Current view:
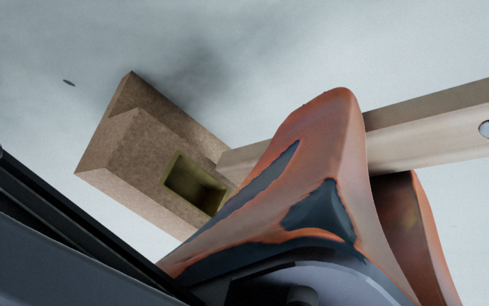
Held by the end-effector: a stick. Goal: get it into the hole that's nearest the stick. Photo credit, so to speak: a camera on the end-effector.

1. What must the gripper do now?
Tilt the stick's back end 4 deg toward the bottom of the picture and 3 deg to the near side, pivoting on its leading end. Move the stick 3 mm toward the bottom of the picture and 14 mm to the near side. Then guide it straight in.
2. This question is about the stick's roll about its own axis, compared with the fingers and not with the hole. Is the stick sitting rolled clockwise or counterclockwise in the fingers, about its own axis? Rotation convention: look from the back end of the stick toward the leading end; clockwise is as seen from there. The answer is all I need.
Counterclockwise
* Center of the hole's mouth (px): [196, 186]
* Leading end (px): [236, 174]
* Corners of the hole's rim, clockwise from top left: [179, 153], [227, 188], [213, 218], [163, 184]
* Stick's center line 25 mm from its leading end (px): [286, 163]
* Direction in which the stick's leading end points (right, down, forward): [-0.63, 0.17, 0.76]
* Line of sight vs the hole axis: 31 deg
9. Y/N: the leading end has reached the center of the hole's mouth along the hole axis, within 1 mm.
No
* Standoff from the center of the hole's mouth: 4 mm
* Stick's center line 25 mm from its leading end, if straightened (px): [283, 169]
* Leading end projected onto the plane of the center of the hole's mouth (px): [229, 175]
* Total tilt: 5 deg
